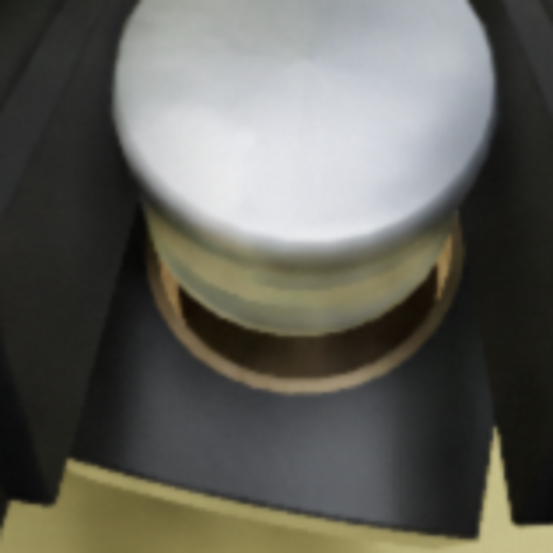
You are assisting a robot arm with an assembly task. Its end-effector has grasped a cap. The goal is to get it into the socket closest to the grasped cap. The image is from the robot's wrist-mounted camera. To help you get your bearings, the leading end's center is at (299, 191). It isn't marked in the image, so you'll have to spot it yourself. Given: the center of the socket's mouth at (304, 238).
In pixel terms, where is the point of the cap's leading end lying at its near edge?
(311, 339)

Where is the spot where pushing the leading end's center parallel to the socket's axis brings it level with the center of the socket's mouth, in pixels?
(304, 251)

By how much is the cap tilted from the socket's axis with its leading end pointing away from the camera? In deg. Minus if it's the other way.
1

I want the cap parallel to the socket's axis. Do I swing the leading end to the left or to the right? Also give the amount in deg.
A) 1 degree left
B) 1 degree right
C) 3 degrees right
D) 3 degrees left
C

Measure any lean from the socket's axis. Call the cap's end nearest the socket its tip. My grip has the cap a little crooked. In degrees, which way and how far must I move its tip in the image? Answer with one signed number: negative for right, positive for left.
-3°

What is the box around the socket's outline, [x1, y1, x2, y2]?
[159, 113, 450, 379]

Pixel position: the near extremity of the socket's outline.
(316, 379)

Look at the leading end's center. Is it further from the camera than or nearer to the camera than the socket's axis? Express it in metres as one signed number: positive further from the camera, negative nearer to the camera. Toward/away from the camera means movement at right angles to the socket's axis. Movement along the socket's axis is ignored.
-0.002

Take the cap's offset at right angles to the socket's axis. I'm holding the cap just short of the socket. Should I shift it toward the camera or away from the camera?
I should shift it away from the camera.

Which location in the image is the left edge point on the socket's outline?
(158, 248)

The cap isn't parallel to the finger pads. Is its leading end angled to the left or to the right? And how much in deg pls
0 degrees
